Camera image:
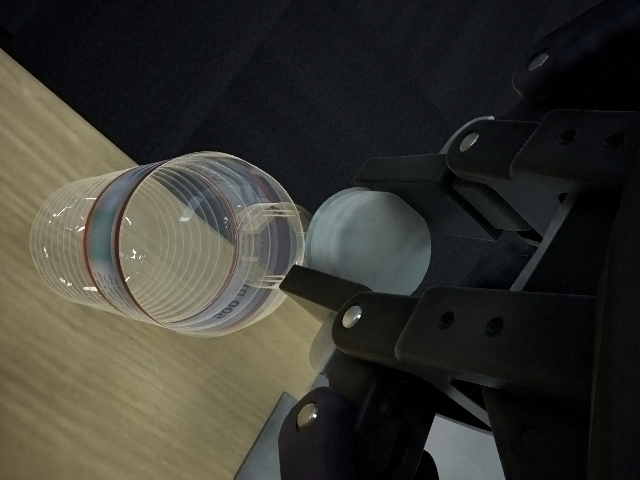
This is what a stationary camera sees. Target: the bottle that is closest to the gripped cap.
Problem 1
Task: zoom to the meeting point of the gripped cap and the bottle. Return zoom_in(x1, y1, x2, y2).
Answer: zoom_in(210, 80, 490, 360)
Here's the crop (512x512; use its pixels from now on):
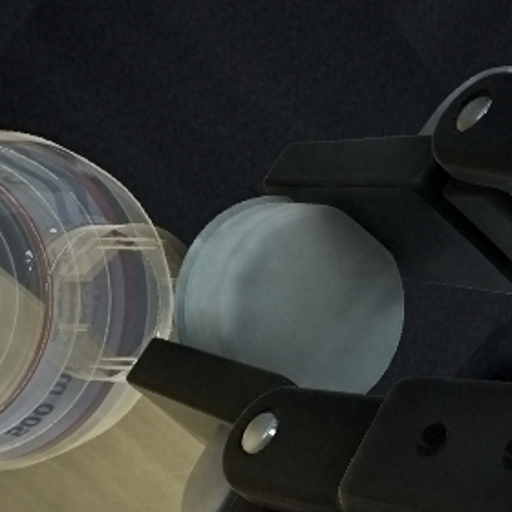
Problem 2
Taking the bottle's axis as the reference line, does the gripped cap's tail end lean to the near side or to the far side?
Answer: near side
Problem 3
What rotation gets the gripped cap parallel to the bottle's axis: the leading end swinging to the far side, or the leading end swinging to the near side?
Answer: near side
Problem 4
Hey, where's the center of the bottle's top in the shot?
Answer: [141, 303]
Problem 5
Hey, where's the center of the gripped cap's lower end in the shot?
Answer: [273, 304]
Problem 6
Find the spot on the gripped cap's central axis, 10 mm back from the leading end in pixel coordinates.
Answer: [309, 310]
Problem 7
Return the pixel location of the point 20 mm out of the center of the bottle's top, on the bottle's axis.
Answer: [217, 305]
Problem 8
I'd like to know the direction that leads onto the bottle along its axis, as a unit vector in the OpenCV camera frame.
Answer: [-0.58, -0.01, 0.81]
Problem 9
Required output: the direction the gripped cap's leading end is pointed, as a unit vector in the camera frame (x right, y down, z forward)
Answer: [-0.40, -0.06, 0.91]
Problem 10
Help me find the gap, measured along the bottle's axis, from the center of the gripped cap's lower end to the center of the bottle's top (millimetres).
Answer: 33
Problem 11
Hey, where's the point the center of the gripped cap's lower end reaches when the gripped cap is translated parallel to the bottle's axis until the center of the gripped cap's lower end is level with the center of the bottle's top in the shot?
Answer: [139, 301]
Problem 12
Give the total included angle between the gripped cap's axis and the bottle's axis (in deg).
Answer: 12
